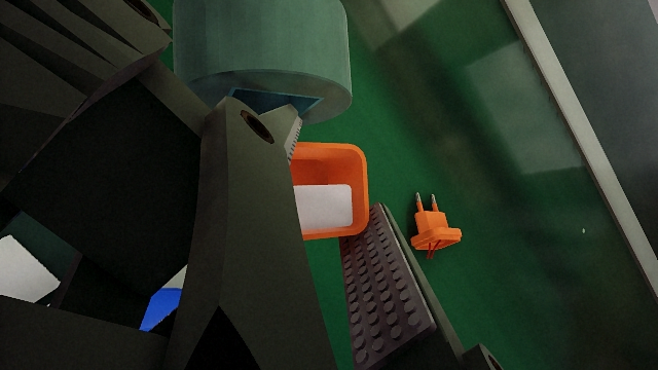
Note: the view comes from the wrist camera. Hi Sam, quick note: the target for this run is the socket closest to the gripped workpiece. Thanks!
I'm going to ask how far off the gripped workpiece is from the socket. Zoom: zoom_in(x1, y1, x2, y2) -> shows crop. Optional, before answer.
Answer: zoom_in(180, 10, 470, 300)
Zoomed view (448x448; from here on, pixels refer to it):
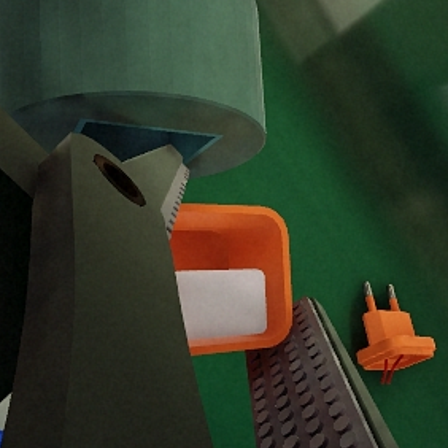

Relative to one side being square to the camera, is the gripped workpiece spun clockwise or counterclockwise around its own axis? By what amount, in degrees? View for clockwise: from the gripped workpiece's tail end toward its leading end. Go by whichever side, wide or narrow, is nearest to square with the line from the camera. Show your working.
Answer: Across its leading end, its midline runs from (144, 214) to (245, 217)
Square to the camera, that would run from (142, 218) to (251, 214)
So it's rolled about 22° clockwise
Final answer: 22 degrees clockwise

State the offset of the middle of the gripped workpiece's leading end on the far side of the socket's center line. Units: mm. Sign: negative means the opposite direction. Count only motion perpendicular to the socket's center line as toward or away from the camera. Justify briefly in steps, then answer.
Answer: Leading end at (197, 216), socket at (135, 150)
Gap along the axis ≈ 21.9 mm
Pushed straight in, it lands at (192, 131)
Its miss has a component of 17.3 px towards the camera
Scale that way ≈ 1.27 px/mm
Offset = 17.3 / 1.27 = 13.6 mm
Final answer: -13.6
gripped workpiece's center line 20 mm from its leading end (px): (201, 295)
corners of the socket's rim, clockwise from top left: (86, 121), (215, 136), (171, 171), (63, 162)
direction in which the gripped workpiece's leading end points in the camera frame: [-0.05, -1.00, 0.05]
